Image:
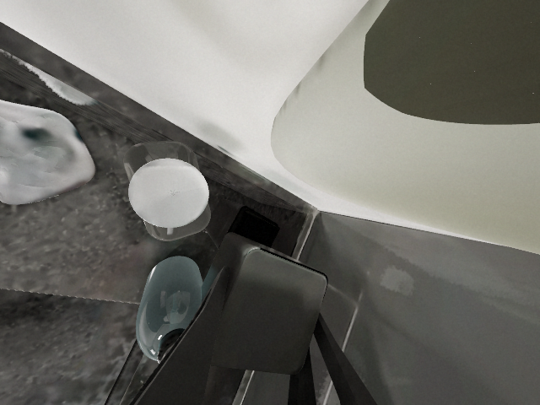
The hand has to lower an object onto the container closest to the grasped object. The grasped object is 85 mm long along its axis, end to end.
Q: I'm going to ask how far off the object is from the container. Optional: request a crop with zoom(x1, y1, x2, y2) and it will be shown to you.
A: zoom(160, 160, 350, 350)
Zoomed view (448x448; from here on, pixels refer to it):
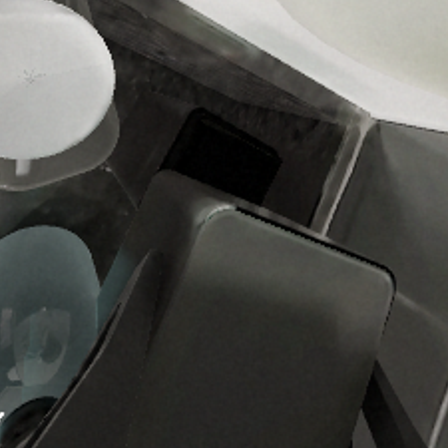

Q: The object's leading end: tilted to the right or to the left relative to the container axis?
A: right

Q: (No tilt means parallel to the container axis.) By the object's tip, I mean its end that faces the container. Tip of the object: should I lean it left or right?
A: Left.

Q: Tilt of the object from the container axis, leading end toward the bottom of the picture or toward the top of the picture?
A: down

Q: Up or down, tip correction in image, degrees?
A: Up 9°

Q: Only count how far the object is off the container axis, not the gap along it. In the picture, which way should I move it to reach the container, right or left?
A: right

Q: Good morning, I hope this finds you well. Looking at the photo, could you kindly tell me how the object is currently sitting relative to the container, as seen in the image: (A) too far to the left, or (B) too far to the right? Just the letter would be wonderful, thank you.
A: A

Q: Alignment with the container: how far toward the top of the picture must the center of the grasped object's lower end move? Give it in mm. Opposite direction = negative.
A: 21.7

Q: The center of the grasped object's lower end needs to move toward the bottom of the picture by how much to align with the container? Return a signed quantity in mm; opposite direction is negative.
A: -21.7

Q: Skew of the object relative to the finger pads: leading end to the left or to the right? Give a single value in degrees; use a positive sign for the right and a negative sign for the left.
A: -4

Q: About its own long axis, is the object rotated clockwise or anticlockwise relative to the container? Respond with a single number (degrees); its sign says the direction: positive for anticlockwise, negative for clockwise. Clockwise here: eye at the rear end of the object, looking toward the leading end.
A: 3
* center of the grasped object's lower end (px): (195, 259)
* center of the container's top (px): (221, 185)
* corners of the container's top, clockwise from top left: (204, 112), (284, 159), (236, 252), (145, 216)
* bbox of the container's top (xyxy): [145, 112, 284, 252]
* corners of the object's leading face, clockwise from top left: (158, 164), (281, 215), (229, 350), (89, 313)
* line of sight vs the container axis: 30°
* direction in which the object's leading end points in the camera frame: [-0.40, 0.06, 0.92]
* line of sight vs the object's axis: 23°
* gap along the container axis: 30.5 mm
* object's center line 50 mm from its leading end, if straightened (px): (244, 323)
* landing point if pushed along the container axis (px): (174, 233)
